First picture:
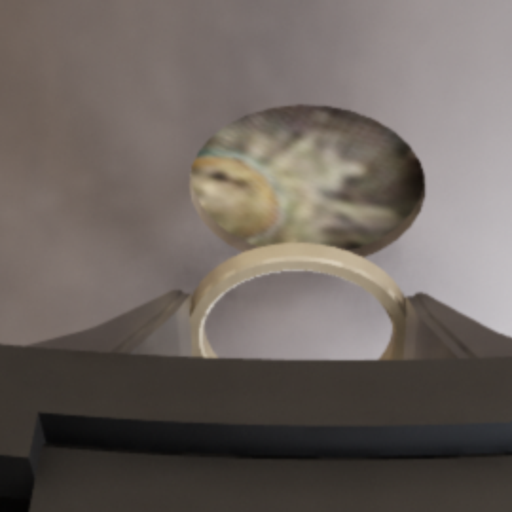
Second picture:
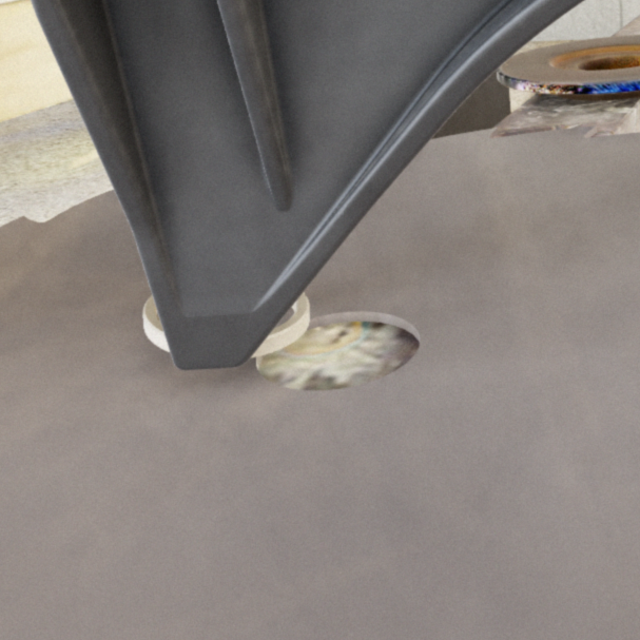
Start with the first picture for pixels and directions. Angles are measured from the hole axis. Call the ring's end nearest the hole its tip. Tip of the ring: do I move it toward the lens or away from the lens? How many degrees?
Toward the lens, 9°

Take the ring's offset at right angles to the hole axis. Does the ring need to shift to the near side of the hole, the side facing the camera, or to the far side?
near

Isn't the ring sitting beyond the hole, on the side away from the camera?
Yes

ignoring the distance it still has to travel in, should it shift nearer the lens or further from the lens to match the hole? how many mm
nearer the lens, 20 mm
